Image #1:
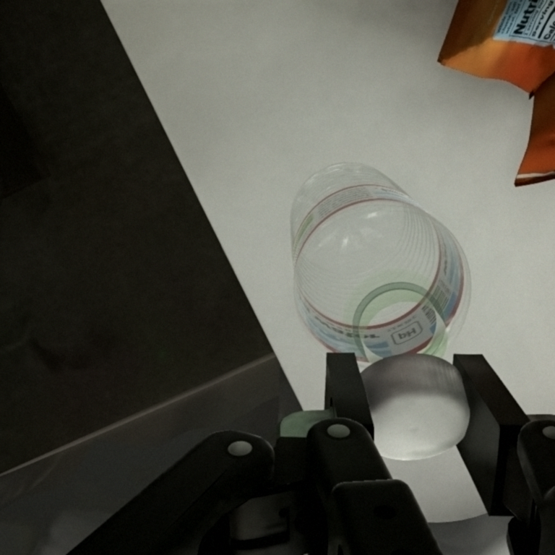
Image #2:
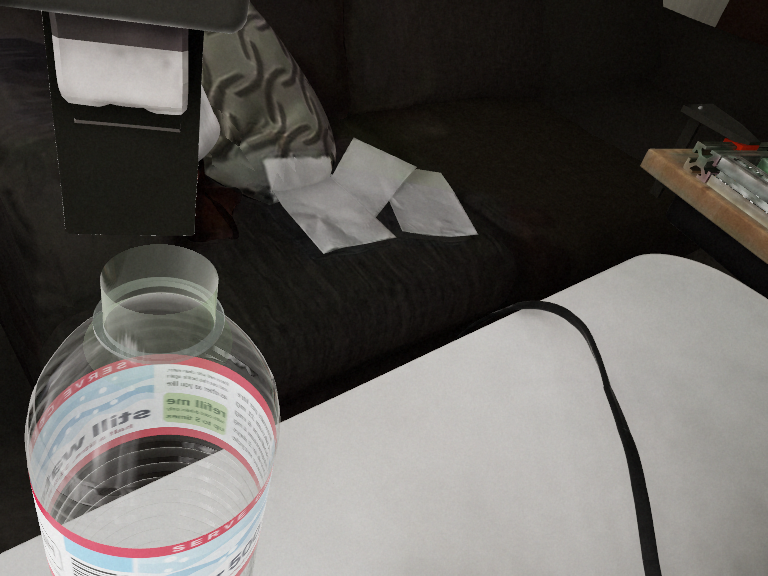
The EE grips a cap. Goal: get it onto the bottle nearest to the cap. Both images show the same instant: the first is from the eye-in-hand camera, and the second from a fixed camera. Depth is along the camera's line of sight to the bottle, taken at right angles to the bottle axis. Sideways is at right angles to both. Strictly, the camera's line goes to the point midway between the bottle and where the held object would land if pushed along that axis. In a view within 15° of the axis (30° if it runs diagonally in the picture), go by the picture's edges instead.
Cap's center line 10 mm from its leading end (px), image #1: (412, 424)

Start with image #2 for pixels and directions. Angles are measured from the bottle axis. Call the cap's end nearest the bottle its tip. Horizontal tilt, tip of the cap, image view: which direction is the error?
Right

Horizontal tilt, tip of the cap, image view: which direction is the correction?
Left
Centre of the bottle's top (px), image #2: (160, 315)
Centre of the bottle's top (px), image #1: (399, 327)

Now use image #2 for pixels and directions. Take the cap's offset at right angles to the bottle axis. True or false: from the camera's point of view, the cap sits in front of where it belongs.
False

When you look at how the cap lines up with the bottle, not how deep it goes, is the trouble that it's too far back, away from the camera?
Yes
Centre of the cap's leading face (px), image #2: (151, 147)
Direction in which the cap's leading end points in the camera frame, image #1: [0.00, -0.65, 0.76]
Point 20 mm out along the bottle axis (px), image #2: (160, 243)
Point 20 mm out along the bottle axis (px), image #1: (411, 354)
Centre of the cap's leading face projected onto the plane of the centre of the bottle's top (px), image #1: (383, 332)

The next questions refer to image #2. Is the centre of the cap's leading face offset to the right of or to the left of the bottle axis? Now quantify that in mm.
1.5 mm left

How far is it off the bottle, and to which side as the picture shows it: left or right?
1.5 mm to the left
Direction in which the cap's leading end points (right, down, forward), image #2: [0.18, 0.69, 0.70]
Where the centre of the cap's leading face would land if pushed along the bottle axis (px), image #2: (153, 301)
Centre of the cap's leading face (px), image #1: (406, 391)
